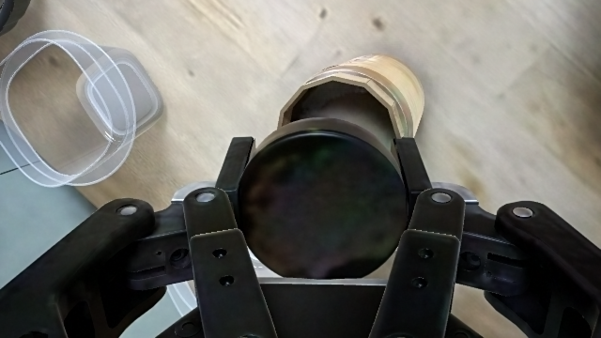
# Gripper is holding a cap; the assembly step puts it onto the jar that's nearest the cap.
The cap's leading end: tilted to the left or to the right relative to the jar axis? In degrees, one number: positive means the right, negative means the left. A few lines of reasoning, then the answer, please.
Leading end at (322, 192)
10 mm back along its center line: (321, 207)
If it were straight, that would be at (315, 203)
The difference has a component of 6.3 px to the right
At about 3.45 px/mm, that's 6.3 / 3.45 = 1.8 mm
Its rear end leans asin(1.8 / 10) = 10° that way, so its leading end points to the left
So: -10
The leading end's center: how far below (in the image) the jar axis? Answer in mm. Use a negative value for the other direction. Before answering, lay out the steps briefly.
Leading end at (322, 192), jar at (336, 140)
Gap along the axis ≈ 20.5 mm
Pushed straight on, it lands at (335, 174)
Its miss has a component of 34.3 px toward the bottom of the picture
Scale that way ≈ 2.9 px/mm
Offset = 34.3 / 2.9 = 11.8 mm
So: 11.8
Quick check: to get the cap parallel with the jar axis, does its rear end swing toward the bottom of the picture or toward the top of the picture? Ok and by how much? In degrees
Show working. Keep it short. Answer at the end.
Leading end at (322, 192)
10 mm back along its center line: (321, 207)
If it were straight, that would be at (315, 203)
The difference has a component of 3.7 px toward the bottom of the picture
At about 3.32 px/mm, that's 3.7 / 3.32 = 1.1 mm
Its rear end leans asin(1.1 / 10) = 6° that way, so its leading end points toward the top of the picture
So: 6 degrees up
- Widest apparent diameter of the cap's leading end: 160 px
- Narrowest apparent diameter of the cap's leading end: 144 px
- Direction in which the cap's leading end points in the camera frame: [0.07, -0.38, 0.92]
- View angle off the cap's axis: 25 degrees
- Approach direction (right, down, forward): [0.25, -0.26, 0.93]
